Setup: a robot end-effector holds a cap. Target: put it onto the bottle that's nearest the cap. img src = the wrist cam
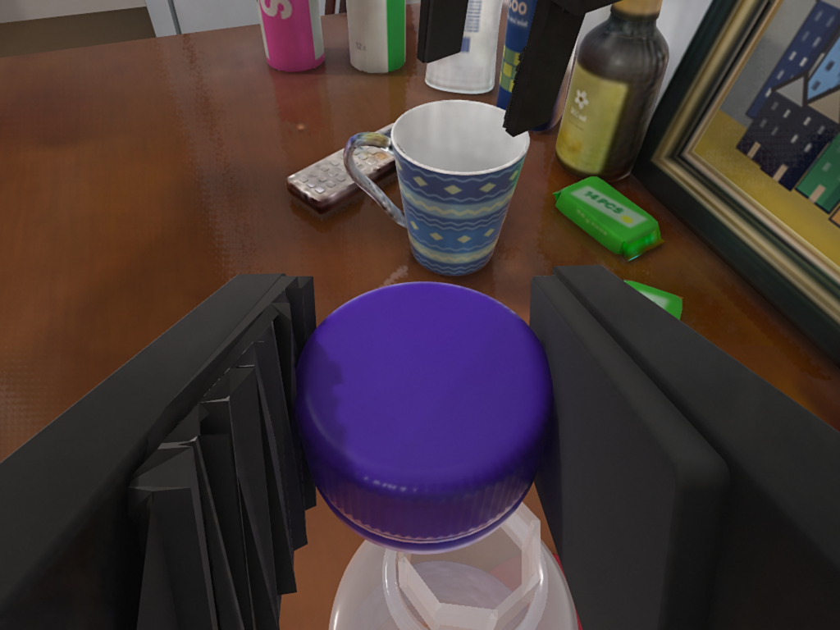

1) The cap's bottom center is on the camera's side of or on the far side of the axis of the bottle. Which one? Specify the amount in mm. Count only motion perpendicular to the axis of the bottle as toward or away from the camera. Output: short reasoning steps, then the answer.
Bottom at [423, 442], bottle at [471, 540]
Gap along the axis ≈ 28.1 mm
Pushed straight on, it lands at [420, 526]
Its miss has a component of 6.3 px away from the camera
Scale that way ≈ 5.9 px/mm
Offset = 6.3 / 5.9 = 1.1 mm
So: 1.1 mm to the far side
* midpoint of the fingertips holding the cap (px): [421, 372]
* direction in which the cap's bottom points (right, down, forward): [0.00, 0.67, 0.75]
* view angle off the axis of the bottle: 22°
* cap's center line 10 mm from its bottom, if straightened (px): [424, 400]
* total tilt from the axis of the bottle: 1°
